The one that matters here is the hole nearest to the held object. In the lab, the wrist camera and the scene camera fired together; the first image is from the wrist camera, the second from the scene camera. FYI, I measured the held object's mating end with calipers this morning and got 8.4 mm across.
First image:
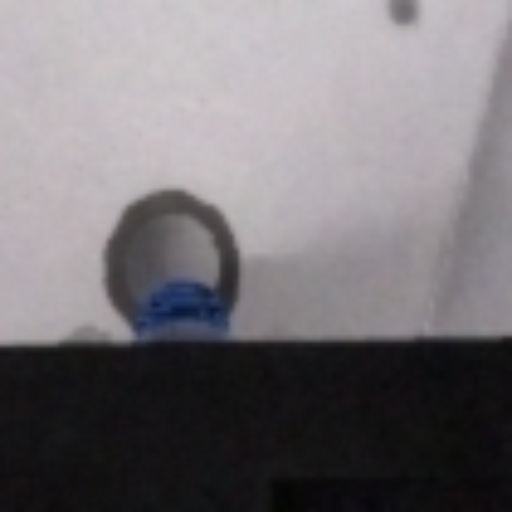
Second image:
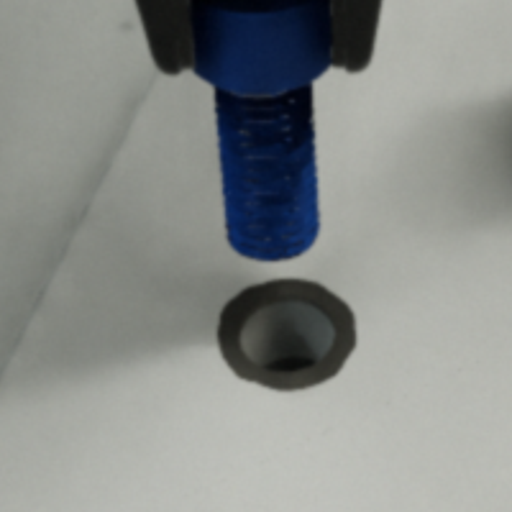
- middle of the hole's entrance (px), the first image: [172, 266]
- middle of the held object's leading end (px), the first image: [182, 330]
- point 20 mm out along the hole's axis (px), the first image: [179, 283]
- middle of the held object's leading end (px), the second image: [273, 235]
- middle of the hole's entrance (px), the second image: [286, 332]
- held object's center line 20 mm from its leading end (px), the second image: [263, 51]
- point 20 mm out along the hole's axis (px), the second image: [272, 192]
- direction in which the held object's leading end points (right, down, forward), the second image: [0.02, 0.72, 0.69]
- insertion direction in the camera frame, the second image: [0.04, 0.58, 0.81]
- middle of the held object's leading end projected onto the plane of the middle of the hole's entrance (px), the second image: [279, 295]
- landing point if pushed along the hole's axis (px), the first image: [178, 320]

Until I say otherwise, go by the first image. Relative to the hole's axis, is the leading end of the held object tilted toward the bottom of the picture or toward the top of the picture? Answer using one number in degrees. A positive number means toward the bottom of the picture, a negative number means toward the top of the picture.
-10.8

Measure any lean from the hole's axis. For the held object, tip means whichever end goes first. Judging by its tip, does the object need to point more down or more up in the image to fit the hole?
down

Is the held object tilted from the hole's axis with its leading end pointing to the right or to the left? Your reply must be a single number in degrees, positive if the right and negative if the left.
1.3

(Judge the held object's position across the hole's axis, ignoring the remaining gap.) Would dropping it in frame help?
No

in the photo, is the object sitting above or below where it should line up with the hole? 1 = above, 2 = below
2

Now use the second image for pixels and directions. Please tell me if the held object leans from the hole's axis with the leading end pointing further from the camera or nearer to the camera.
nearer

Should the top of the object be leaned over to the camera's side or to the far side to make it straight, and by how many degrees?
To the camera's side, 10.7 degrees.
